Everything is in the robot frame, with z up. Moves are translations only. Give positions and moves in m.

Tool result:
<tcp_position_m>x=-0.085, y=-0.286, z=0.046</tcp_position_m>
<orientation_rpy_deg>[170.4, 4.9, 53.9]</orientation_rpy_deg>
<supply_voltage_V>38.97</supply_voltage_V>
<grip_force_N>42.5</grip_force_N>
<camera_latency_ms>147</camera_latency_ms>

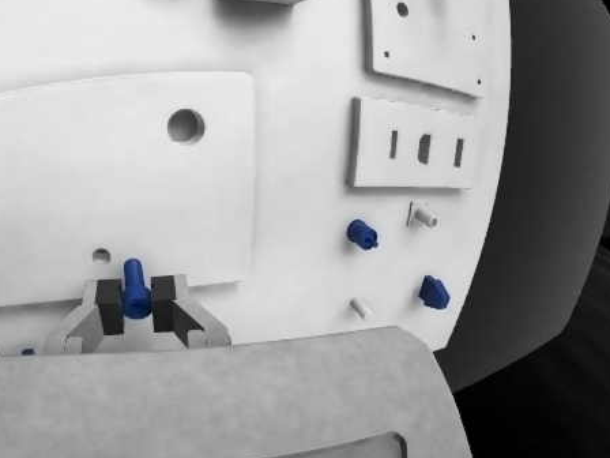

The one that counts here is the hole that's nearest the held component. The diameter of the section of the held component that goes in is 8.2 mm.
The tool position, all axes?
x=-0.085, y=-0.286, z=0.046
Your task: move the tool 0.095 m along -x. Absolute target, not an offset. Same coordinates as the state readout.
x=-0.180, y=-0.286, z=0.046
